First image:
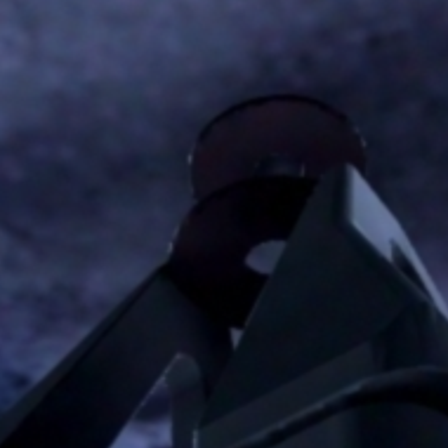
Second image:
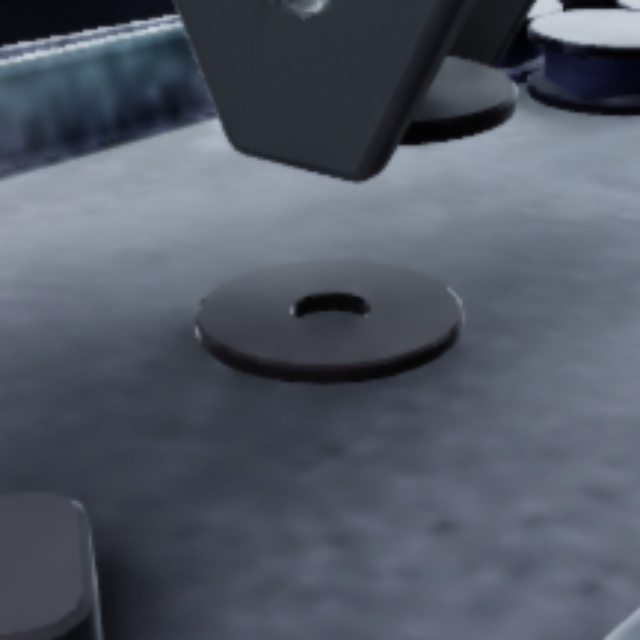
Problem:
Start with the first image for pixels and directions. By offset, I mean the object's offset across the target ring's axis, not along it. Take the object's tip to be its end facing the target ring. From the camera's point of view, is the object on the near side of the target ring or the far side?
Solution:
The near side.
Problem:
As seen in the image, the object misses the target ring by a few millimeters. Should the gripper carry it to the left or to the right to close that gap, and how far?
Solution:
To the right, 2.3 mm
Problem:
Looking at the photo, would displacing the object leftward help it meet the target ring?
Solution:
No
